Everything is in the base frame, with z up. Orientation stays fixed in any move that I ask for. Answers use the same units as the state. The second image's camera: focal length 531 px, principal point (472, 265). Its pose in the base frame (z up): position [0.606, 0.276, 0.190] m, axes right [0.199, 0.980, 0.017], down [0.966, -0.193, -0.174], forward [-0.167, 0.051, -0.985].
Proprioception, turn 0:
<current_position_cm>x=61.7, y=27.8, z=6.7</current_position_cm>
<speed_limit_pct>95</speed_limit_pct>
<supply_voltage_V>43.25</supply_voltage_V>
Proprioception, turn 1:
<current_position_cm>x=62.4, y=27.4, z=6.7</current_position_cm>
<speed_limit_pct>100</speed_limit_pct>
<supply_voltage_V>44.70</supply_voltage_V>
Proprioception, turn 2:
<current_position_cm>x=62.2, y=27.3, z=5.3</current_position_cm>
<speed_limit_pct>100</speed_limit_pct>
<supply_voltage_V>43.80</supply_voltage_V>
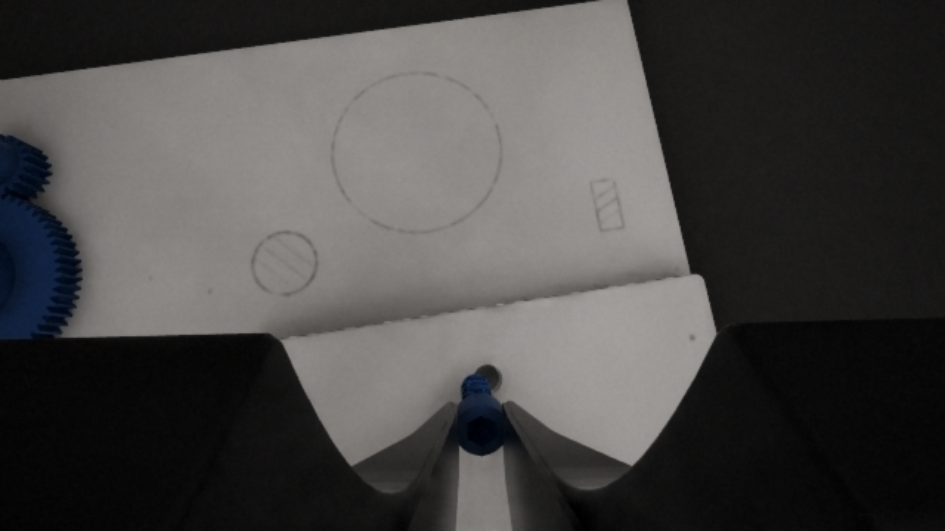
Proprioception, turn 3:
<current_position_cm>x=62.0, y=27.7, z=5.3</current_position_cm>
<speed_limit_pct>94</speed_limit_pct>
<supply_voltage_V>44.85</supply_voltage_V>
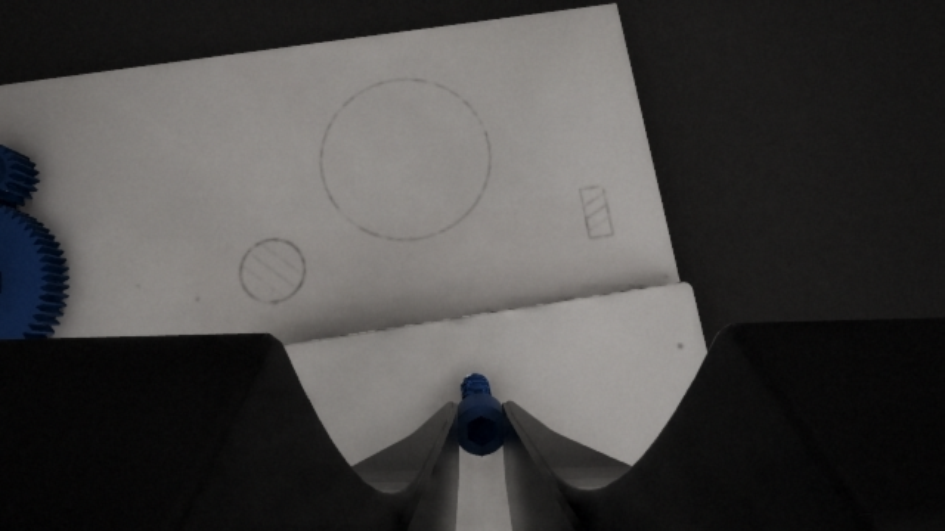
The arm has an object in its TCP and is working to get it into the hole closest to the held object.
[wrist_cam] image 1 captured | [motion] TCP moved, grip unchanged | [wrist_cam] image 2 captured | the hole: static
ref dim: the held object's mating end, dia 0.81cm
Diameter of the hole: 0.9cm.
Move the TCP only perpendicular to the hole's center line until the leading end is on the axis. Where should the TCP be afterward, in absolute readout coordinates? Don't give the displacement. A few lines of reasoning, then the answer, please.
Now at x=62.0, y=27.7, z=5.3
Move by x=0.1, y=0.0, z=0.0
x: 62.0 + 0.1 = 62.1
y: 27.7 + 0.0 = 27.7
z: 5.3 + 0.0 = 5.3
Answer: x=62.1, y=27.7, z=5.3

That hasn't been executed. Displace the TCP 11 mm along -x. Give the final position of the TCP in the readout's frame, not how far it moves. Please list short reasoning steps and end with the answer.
Now at x=62.0, y=27.7, z=5.3
Move by x=-1.1, y=0.0, z=0.0
x: 62.0 - 1.1 = 60.9
y: 27.7 + 0.0 = 27.7
z: 5.3 + 0.0 = 5.3
Answer: x=60.9, y=27.7, z=5.3
